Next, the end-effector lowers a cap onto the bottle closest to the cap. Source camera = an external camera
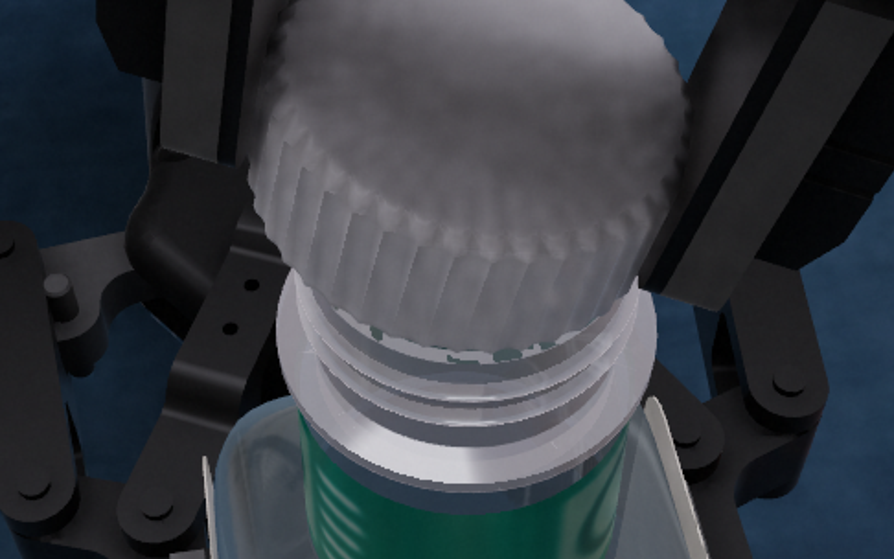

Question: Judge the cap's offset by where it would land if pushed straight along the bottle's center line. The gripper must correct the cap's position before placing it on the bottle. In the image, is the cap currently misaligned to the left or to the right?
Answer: To the left
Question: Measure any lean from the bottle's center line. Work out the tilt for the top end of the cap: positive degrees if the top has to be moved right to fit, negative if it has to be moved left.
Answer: -12°
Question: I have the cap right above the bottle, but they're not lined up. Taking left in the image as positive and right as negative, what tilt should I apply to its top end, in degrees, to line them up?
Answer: 12°
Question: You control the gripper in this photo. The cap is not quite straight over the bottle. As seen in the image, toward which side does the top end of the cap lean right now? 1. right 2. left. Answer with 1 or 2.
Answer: 1
